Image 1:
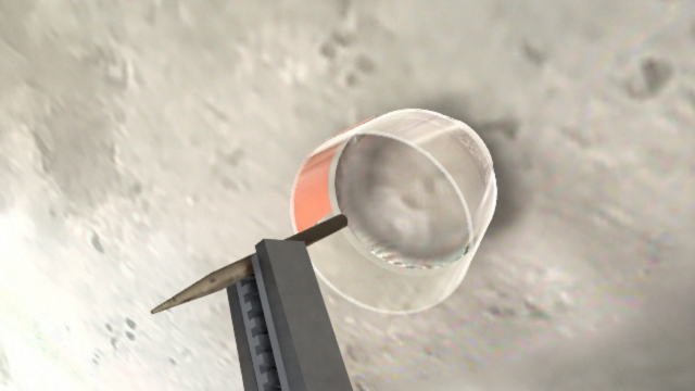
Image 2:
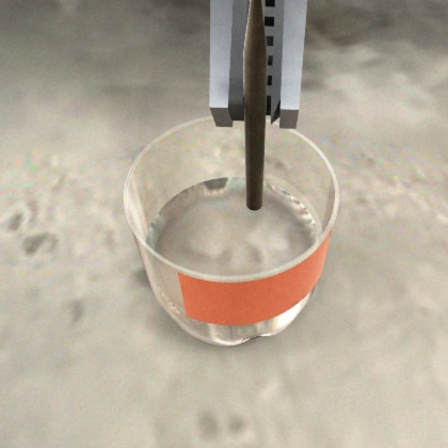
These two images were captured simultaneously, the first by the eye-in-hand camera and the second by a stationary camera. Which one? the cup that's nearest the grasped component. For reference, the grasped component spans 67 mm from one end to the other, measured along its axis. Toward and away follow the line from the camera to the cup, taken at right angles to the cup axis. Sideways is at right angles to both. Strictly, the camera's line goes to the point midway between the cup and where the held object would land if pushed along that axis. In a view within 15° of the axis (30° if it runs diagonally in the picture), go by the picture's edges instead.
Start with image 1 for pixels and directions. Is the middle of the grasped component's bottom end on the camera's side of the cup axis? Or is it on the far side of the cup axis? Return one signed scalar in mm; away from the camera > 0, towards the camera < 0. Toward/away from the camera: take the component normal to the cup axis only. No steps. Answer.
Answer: 5.7
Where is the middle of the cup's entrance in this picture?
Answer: (373, 228)
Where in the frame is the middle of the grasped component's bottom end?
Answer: (342, 220)
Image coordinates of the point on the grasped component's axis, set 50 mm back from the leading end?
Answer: (219, 279)
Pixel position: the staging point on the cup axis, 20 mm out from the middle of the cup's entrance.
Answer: (342, 257)
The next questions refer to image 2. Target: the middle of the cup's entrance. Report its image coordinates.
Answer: (232, 186)
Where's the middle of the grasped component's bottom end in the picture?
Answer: (254, 204)
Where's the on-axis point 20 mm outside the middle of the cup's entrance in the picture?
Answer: (230, 132)
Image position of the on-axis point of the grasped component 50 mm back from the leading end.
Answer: (255, 61)
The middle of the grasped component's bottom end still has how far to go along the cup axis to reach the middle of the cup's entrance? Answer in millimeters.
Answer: 1.5 mm
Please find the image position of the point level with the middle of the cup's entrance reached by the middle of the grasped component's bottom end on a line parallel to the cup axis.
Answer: (254, 207)
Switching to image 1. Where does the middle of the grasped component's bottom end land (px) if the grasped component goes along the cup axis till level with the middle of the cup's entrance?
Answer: (344, 218)
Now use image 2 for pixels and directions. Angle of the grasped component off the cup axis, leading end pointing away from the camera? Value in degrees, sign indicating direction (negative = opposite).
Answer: 8
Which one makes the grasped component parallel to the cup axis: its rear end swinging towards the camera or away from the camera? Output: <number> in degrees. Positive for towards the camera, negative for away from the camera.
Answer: -8
